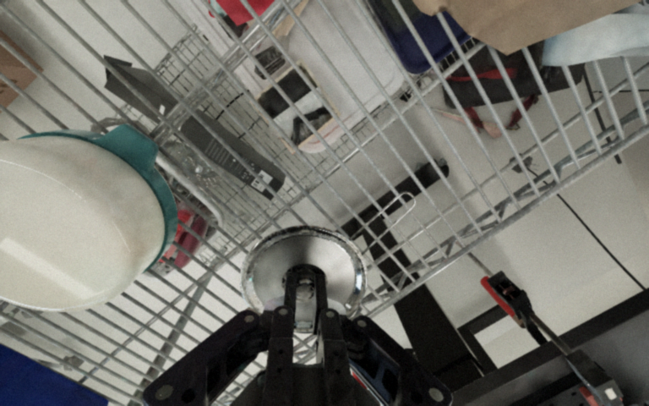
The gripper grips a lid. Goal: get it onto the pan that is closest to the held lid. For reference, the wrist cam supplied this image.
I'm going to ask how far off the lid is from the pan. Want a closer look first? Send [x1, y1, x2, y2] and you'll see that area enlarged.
[160, 130, 420, 390]
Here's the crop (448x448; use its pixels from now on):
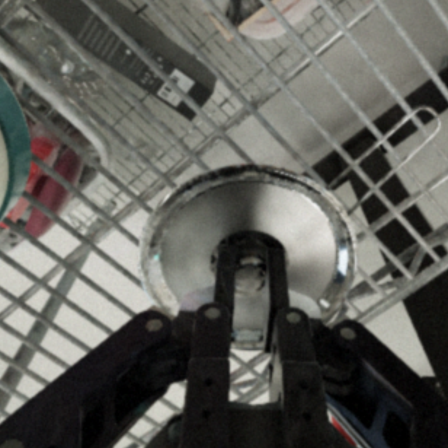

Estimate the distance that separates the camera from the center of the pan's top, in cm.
24.0 cm

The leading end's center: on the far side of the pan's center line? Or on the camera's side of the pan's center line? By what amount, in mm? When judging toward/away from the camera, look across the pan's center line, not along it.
24.2 mm to the camera's side

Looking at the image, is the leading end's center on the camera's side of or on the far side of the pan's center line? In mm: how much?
24.2 mm to the camera's side

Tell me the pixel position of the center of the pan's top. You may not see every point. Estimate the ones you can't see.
x=257, y=279

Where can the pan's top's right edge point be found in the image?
x=353, y=277

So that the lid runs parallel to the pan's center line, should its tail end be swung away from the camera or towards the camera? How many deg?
1° away

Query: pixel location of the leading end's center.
x=249, y=258

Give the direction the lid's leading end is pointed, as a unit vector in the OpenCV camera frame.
[-0.06, -0.35, 0.94]

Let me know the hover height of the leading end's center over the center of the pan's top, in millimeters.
15.1

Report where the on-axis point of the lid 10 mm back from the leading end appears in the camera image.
x=249, y=273

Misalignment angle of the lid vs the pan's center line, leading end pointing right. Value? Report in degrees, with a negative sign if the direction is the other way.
0

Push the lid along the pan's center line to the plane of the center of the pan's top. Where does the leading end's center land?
x=250, y=239

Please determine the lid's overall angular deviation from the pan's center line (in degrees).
1
